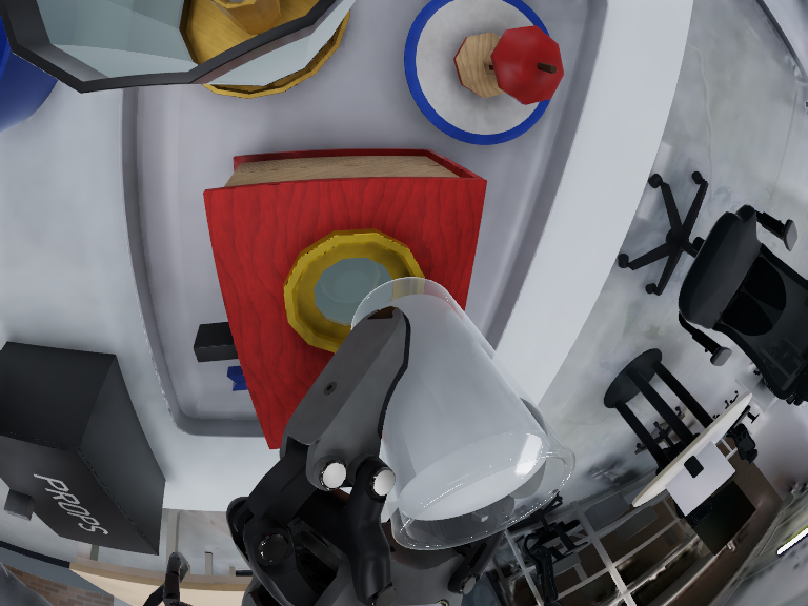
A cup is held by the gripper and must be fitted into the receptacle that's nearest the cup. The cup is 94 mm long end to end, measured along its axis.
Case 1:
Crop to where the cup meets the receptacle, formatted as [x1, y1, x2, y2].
[190, 106, 690, 606]
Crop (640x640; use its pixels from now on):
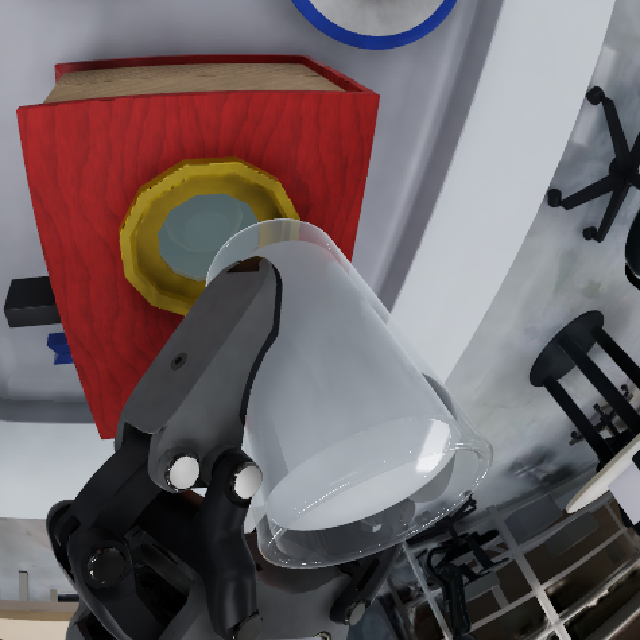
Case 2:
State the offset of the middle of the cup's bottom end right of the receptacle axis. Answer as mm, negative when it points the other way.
+16.3
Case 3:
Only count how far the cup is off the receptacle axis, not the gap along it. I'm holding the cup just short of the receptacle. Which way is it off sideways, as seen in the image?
Right.
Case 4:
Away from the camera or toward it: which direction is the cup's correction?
Toward the camera.
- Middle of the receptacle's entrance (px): x=212, y=247
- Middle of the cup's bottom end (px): x=272, y=275
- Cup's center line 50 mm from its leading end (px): x=320, y=380
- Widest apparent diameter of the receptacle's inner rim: 158 px
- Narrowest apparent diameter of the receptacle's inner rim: 131 px
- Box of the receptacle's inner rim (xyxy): [131, 174, 288, 309]
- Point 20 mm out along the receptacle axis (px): x=222, y=283
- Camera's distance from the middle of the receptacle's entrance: 15.8 cm
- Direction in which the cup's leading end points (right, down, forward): [-0.26, -0.53, 0.80]
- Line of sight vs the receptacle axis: 35 degrees
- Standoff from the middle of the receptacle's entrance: 5.8 mm
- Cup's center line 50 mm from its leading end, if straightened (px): x=321, y=382
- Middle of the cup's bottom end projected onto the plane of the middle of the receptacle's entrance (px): x=268, y=266
